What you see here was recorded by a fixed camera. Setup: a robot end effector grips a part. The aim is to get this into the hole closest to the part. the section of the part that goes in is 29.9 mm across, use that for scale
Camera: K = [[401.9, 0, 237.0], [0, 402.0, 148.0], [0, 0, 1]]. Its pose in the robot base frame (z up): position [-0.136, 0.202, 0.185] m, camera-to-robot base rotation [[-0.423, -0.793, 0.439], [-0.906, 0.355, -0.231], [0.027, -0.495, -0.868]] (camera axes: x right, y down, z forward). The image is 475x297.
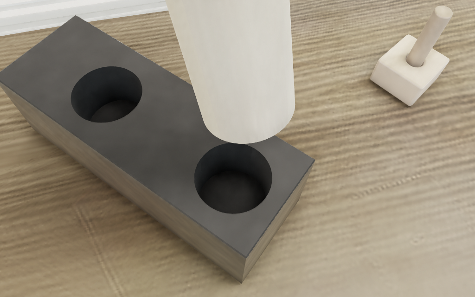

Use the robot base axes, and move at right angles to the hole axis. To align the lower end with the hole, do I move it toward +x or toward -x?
-x
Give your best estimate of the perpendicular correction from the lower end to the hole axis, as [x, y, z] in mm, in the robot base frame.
[-4.0, 6.3, 0.0]
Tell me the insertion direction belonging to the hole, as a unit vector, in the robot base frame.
[0.00, 0.00, -1.00]
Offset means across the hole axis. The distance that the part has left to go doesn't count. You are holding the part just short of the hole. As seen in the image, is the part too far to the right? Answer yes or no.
Yes
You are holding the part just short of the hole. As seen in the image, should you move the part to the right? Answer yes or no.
No
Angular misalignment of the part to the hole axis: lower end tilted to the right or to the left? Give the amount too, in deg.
11° right
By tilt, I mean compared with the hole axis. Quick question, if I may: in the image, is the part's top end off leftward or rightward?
It is off 11° leftward.
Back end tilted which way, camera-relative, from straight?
Away from the camera.
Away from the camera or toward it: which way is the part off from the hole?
away
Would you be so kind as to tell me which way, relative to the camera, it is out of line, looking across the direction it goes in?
Away from the camera
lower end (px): [248, 107]
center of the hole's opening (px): [233, 176]
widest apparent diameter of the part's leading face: 93 px
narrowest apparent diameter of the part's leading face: 68 px
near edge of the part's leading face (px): [245, 144]
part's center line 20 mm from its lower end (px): [238, 57]
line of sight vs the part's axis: 44°
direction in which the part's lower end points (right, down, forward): [0.16, 0.60, 0.78]
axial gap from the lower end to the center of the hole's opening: 37 mm
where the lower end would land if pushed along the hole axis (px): [243, 162]
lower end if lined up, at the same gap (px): [235, 123]
